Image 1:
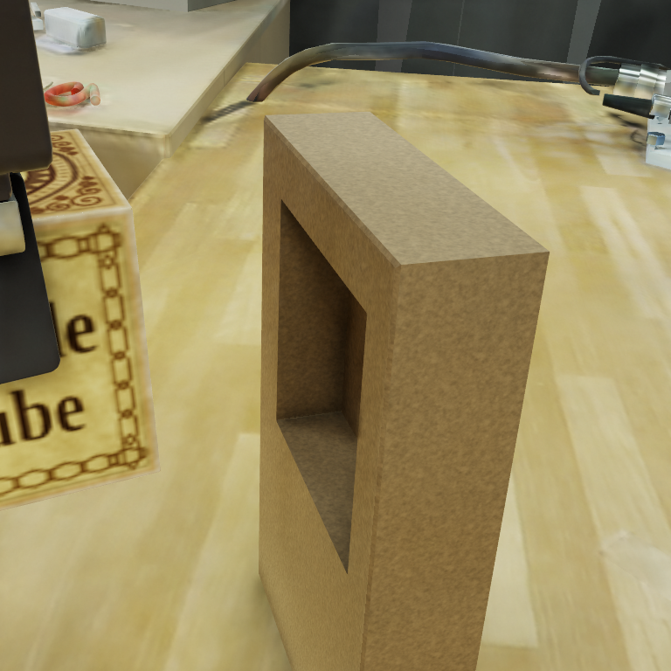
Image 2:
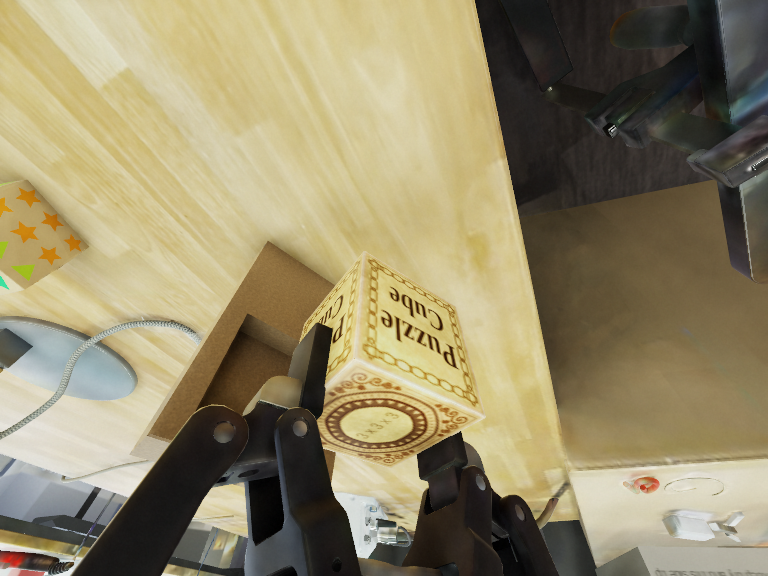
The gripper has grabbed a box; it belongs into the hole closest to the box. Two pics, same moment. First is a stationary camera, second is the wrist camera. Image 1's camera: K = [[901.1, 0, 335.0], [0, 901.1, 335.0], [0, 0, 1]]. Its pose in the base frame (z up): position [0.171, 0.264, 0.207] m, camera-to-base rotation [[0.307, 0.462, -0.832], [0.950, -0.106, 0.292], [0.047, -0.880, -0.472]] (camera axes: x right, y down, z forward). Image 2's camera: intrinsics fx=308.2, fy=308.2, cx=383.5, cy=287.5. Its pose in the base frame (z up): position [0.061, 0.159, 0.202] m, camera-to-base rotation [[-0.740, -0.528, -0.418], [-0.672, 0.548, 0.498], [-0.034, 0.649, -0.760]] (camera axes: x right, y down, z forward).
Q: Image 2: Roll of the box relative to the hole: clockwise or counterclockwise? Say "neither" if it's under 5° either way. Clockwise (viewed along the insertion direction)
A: neither
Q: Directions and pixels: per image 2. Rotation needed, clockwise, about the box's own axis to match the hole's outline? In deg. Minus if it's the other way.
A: +1
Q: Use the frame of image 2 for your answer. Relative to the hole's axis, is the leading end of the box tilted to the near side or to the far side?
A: far side
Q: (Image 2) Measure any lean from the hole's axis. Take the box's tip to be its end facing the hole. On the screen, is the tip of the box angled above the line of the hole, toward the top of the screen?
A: No
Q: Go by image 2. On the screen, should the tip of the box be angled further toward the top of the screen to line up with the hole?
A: Yes
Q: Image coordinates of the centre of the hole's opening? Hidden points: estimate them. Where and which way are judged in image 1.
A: (312, 377)
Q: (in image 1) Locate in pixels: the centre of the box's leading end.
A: (118, 292)
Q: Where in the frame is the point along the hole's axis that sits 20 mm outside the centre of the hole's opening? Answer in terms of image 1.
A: (224, 388)
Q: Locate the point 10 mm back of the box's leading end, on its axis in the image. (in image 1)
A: (72, 300)
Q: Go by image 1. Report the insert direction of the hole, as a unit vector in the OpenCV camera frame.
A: [0.95, -0.11, 0.29]
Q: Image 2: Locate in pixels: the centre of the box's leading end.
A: (344, 390)
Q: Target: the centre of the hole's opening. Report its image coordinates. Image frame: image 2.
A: (275, 378)
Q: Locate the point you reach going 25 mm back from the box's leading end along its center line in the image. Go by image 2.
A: (372, 365)
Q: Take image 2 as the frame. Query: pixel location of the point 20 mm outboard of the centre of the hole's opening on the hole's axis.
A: (293, 363)
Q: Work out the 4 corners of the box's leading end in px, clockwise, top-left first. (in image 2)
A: (304, 323), (389, 362), (390, 469), (273, 434)
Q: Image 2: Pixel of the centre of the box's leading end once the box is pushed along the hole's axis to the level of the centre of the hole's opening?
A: (301, 417)
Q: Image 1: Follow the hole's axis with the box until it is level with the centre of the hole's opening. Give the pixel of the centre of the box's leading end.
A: (288, 277)
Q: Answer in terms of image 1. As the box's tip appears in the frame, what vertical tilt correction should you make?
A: Tip tilted down
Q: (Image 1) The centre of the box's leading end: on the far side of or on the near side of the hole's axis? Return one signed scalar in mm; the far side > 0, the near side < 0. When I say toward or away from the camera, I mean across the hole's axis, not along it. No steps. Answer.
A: +11.9
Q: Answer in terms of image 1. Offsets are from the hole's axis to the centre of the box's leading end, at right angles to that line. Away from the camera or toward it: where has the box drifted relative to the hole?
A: Away from it
